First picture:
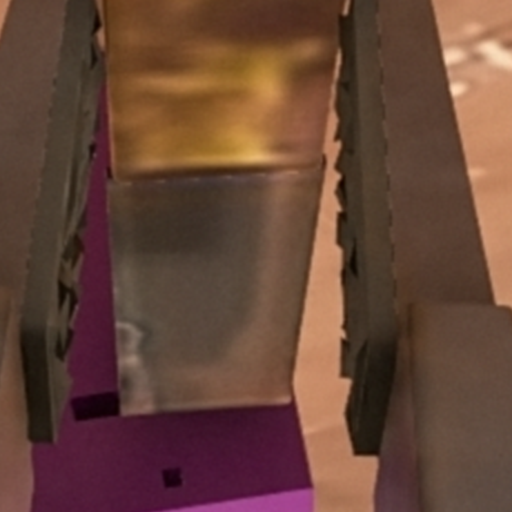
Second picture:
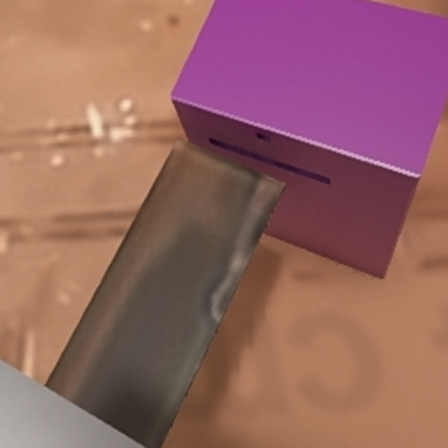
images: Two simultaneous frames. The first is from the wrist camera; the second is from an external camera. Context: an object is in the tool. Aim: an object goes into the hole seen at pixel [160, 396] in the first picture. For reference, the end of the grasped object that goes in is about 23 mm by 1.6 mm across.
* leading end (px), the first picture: [205, 404]
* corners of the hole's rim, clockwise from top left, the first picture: [69, 397], [247, 370], [251, 394], [72, 422]
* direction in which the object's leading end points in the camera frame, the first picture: [0.00, 0.58, 0.81]
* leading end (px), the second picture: [230, 160]
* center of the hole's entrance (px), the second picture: [267, 160]
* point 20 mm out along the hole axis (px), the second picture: [229, 252]
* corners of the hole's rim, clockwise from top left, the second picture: [208, 137], [330, 178], [330, 185], [210, 144]
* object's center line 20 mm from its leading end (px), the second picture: [184, 251]
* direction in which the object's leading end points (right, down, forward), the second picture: [0.48, -0.82, 0.30]
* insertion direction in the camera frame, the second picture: [0.43, -0.85, 0.30]
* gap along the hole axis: 3.9 mm
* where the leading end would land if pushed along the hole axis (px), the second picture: [237, 143]
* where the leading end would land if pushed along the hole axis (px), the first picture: [206, 416]

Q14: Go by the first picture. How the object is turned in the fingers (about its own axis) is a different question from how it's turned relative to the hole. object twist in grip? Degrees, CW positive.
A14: -7°

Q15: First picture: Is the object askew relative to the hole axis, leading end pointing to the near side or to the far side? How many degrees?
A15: 1° to the far side

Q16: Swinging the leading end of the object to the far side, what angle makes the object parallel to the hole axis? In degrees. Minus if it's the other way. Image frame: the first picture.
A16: -1

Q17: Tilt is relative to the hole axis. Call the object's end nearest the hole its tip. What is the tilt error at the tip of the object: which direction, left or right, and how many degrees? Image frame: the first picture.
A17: Left, 3°

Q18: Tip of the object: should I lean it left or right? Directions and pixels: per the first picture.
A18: Right.

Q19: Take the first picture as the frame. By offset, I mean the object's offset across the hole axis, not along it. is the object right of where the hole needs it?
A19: yes

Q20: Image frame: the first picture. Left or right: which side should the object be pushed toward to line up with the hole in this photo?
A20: left

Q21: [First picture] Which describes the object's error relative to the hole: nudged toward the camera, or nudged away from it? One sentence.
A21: It's nudged toward the camera.

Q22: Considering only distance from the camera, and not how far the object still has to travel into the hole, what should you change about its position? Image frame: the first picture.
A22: Move it farther from the camera

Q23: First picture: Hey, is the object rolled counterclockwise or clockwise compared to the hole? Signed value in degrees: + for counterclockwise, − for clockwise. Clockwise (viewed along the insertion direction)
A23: -4

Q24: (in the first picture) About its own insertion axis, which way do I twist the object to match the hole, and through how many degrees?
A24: Counterclockwise, through 4 degrees.

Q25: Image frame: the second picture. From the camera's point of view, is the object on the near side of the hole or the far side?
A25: The near side.

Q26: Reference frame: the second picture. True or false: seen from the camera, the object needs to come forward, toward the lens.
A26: False
